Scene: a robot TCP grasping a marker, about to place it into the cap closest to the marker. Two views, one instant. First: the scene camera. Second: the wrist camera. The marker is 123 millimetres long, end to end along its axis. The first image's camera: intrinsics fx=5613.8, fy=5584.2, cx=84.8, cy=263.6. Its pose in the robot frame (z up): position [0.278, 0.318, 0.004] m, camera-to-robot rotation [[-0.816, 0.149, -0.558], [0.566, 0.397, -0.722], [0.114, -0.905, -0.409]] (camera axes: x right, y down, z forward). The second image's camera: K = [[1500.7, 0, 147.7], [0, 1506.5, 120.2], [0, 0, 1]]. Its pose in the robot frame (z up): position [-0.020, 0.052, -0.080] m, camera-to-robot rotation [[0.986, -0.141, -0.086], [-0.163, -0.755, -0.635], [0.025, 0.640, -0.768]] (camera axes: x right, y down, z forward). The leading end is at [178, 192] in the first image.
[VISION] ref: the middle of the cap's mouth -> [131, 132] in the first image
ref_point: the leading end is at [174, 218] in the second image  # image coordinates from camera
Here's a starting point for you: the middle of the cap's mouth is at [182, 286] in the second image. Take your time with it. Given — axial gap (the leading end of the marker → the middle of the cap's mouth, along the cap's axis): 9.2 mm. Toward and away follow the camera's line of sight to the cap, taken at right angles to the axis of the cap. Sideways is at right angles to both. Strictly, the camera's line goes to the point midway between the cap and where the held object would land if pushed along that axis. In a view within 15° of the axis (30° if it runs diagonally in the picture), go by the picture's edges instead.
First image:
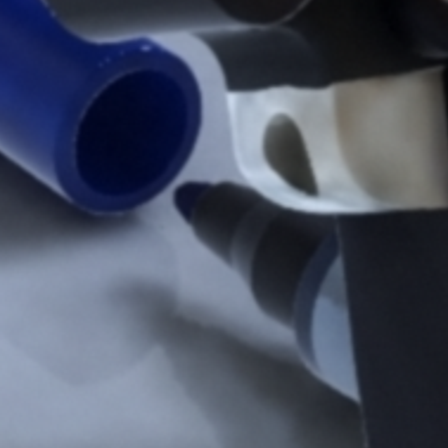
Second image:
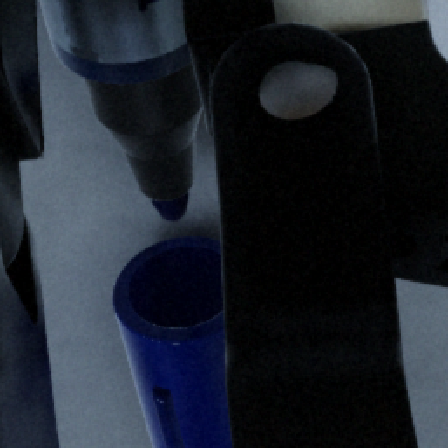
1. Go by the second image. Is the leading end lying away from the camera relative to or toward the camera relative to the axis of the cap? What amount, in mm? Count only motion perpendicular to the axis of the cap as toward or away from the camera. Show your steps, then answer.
The second image: leading end at [174, 218], cap at [182, 286]
The first image: leading end at [178, 192], cap at [131, 132]
Let g be the gap along the axis, d the offset away from the second image's camera, and s the offset to the right in the second image
s ≈ 0.7 mm
In the second image it looks 8.1 mm out along the axis: 0.7 g + 0.72 d = 8.1
In the first image it looks 2.3 mm across the axis (down is positive): 0.76 d + 0.65 s = 2.3
Solving: g = 9.1 mm, d = 2.4 mm
Answer: away, 2.4 mm

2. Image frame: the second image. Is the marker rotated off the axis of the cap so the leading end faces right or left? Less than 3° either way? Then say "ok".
ok

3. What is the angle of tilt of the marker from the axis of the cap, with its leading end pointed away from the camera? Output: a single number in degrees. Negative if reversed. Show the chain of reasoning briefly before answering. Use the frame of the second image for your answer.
If it were straight, the marker would be seen about 47° from end-on
It's seen about 42° from end-on
Its tail end leans 47 - 42 = 5° toward the camera, so its leading end points away from the camera
Answer: 5

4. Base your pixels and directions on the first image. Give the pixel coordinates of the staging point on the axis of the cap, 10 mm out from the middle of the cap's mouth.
[190, 172]

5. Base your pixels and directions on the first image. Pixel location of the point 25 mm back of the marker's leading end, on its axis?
[332, 275]

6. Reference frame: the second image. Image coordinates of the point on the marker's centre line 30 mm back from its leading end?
[136, 33]

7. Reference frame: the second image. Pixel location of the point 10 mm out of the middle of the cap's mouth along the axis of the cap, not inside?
[170, 228]

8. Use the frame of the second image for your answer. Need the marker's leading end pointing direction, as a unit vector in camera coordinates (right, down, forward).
[0.15, 0.70, 0.70]

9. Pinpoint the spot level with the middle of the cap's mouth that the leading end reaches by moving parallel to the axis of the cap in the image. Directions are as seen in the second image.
[185, 271]

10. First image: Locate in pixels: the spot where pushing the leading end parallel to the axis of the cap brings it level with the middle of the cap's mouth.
[124, 155]

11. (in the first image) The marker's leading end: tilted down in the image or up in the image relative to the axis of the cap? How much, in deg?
down, 3°

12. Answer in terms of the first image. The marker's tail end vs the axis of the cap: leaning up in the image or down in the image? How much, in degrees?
up, 3°

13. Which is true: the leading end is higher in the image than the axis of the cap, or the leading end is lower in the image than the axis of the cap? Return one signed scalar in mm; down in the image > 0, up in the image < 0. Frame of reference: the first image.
2.2

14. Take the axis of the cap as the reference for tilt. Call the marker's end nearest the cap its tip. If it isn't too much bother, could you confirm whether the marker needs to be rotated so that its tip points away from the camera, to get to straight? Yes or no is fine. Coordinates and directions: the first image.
No

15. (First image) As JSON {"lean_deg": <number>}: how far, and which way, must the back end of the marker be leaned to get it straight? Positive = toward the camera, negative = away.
{"lean_deg": -3}
